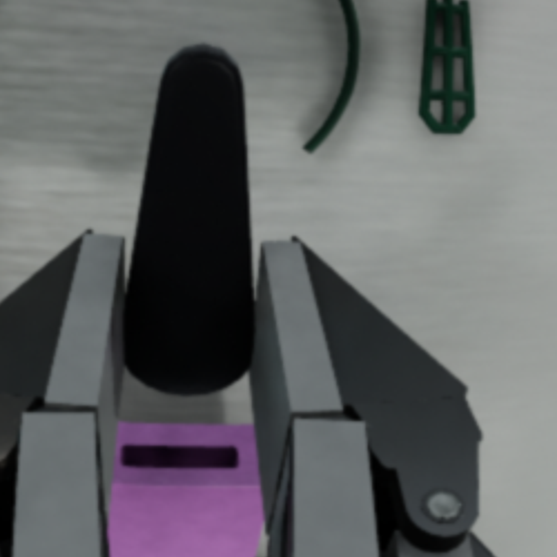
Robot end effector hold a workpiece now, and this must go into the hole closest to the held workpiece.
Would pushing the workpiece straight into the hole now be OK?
Not yet. Swing the workpiece's tail end 4° farther from the camera, pivoting on its leading end. Twist it 2° counterclockwise, as seen from its tail end. Shift the workpiece 7.9 mm farther from the camera. Then slide it straight in.
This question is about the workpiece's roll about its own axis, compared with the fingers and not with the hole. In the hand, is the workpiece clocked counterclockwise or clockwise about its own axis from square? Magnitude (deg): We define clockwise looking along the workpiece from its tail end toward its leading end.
clockwise, 1°
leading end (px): [185, 390]
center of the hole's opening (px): [179, 457]
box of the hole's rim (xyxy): [120, 444, 240, 468]
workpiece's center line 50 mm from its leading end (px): [195, 148]
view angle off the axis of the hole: 39°
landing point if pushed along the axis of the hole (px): [178, 485]
